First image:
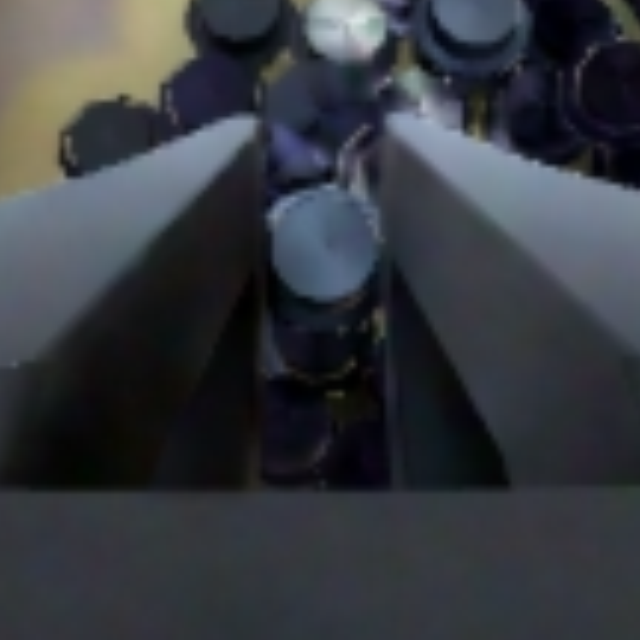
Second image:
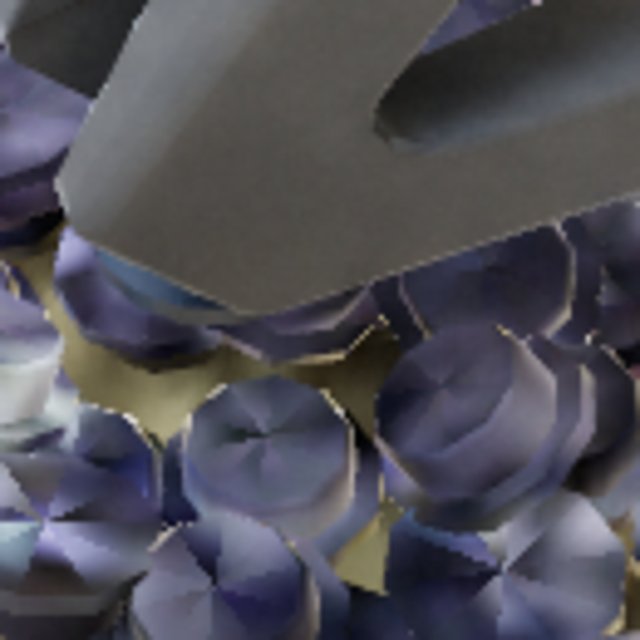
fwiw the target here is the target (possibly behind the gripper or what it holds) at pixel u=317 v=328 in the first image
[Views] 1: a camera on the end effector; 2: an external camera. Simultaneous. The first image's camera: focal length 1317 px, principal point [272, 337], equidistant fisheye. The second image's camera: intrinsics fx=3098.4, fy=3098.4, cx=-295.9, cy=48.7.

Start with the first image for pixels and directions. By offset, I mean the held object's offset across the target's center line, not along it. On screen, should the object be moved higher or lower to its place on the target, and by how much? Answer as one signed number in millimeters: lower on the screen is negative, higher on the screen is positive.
-1.5 mm
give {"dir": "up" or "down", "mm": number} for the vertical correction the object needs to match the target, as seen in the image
{"dir": "down", "mm": 1.5}
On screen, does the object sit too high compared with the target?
Yes
